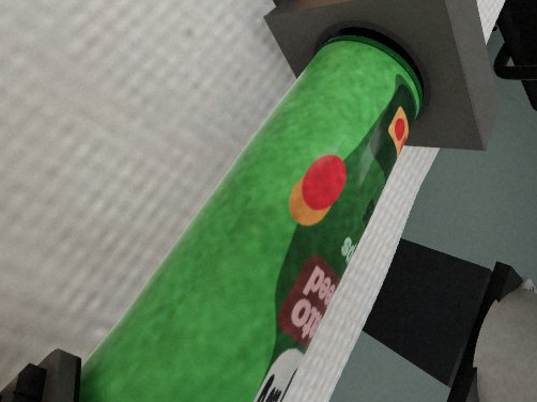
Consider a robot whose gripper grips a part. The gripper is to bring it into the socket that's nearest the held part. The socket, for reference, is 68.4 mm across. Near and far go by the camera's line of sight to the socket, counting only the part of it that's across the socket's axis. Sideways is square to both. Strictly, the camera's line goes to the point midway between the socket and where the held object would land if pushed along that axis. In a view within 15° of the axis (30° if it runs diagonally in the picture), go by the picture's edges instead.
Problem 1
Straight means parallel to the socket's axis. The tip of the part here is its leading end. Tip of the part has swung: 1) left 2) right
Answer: 1

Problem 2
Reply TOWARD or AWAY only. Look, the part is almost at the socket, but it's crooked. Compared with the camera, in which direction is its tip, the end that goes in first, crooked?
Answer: TOWARD

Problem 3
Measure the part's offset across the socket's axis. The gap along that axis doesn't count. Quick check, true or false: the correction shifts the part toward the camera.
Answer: False

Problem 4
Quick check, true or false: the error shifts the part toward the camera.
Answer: True
